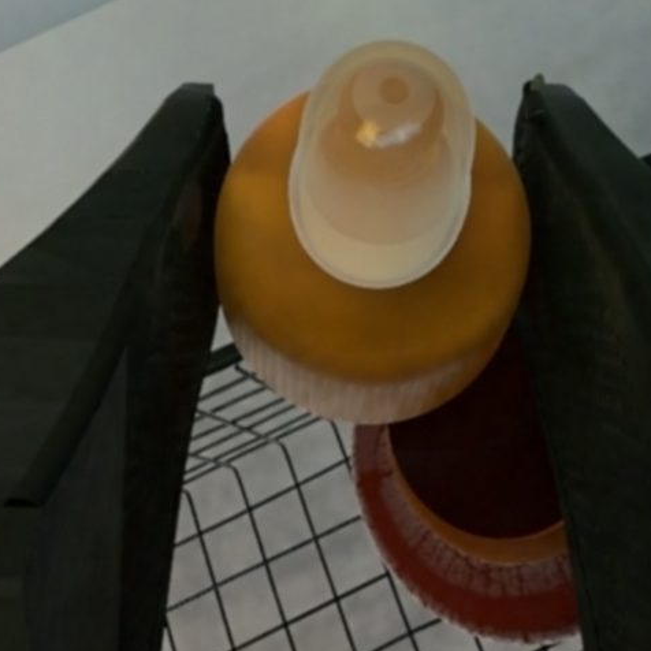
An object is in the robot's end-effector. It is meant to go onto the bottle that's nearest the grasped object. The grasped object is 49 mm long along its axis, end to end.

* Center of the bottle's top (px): (495, 413)
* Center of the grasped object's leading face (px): (366, 264)
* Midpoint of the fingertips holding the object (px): (367, 148)
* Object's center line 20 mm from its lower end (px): (372, 204)
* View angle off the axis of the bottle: 8°
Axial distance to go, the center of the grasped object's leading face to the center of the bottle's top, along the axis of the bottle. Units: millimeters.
Hard to tell when looking along the axis: about 2 to 15 mm. A side view would help.
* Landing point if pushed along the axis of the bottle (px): (384, 290)
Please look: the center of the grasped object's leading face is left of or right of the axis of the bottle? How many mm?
Left, 12.3 mm
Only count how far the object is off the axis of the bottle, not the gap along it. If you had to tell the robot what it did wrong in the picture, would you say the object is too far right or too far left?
I'd say it's too far left.
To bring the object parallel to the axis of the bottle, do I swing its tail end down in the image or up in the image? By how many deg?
Down, 1°
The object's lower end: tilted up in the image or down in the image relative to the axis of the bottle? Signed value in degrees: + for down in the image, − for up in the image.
1
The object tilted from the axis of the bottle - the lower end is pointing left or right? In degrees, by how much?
Left, 12°
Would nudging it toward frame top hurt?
Yes
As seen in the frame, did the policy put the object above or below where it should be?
Above
